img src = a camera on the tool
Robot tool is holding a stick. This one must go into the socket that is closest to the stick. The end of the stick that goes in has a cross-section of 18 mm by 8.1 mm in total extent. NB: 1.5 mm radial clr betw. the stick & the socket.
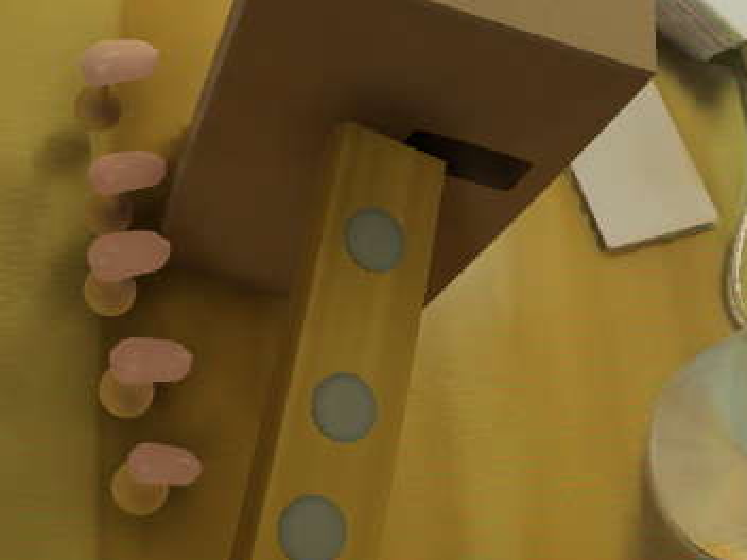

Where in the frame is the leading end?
[386, 148]
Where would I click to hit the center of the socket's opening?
[463, 161]
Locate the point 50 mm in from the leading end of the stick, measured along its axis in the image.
[322, 467]
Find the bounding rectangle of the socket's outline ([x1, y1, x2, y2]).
[392, 127, 536, 192]
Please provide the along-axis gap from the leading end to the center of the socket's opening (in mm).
5 mm
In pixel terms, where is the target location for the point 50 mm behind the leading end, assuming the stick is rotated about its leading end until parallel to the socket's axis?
[332, 463]
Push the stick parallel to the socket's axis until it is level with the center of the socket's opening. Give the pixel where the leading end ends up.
[390, 120]
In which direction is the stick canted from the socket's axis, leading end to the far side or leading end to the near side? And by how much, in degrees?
near side, 4 degrees
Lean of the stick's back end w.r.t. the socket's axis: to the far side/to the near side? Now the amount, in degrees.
far side, 4 degrees
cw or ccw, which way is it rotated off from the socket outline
cw
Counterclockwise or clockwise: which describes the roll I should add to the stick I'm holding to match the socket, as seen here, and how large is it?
Counterclockwise, 12°.
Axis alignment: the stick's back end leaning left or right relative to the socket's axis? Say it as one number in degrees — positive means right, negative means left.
-1
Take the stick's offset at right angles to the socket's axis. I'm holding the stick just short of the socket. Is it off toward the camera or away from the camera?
It's off toward the camera.
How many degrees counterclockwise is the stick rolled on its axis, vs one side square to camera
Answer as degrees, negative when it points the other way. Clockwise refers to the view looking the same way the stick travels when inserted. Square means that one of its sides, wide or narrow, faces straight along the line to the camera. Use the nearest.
-25
